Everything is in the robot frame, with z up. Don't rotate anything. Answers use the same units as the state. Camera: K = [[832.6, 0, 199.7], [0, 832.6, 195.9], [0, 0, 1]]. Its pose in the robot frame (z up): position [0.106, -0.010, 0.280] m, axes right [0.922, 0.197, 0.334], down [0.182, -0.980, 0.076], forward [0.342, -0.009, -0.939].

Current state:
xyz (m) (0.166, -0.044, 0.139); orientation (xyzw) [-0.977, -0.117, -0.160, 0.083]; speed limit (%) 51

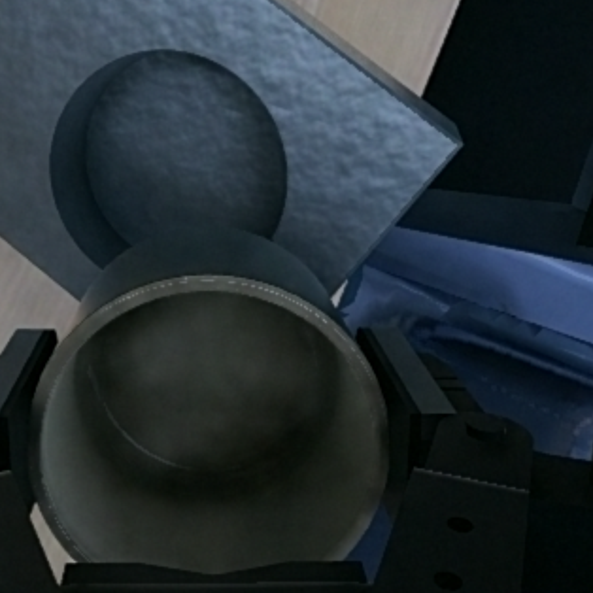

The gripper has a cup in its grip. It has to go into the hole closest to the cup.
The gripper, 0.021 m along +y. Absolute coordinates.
(0.166, -0.023, 0.139)
